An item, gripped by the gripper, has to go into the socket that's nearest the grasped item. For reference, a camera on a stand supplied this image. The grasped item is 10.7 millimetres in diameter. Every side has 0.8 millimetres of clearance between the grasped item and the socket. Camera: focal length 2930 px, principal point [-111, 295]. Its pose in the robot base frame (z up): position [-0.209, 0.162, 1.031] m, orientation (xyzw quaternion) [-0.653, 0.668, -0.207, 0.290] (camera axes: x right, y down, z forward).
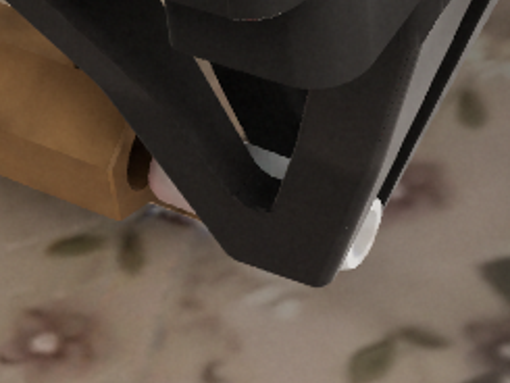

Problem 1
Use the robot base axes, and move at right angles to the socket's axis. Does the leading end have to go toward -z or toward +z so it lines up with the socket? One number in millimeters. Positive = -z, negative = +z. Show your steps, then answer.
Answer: Move toward the bottom of the picture ≈ -0.8 mm, along [-0.66, 0.41, -0.63]
Move away from the viewer ≈ -2.0 mm, along [0.53, -0.33, -0.78]
z: -0.8 × -0.63 + -2.0 × -0.78 = 2.1 mm
Answer: -2.1
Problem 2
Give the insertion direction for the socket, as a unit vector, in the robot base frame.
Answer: [0.53, 0.85, 0.00]
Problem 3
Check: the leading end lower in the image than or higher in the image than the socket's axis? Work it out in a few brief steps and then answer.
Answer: Leading end at [166, 157], socket at [151, 145]
Gap along the axis ≈ 1.7 mm
Pushed straight in, it lands at [155, 153]
Its miss has a component of 6.1 px toward the bottom of the picture
Scale that way ≈ 7.83 px/mm
Offset = 6.1 / 7.83 = 0.8 mm
Answer: Lower
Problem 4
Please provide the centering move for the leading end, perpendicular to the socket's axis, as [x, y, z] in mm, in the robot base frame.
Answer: [-0.5, 0.3, 2.0]
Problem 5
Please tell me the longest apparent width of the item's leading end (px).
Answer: 84 px
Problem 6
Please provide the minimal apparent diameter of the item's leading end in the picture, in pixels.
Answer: 31 px
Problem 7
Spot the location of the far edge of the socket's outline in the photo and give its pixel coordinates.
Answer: [168, 151]
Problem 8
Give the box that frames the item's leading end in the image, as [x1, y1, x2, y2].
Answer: [145, 118, 187, 196]
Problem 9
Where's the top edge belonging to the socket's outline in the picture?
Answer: [169, 99]
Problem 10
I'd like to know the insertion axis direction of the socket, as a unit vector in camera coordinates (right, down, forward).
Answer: [-0.83, -0.35, 0.44]
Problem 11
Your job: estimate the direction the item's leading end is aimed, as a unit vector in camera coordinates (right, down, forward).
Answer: [-0.83, -0.36, 0.44]
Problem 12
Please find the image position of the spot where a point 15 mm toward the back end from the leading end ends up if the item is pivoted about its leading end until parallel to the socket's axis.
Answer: [270, 196]
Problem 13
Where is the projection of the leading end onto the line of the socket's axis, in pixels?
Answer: [163, 149]
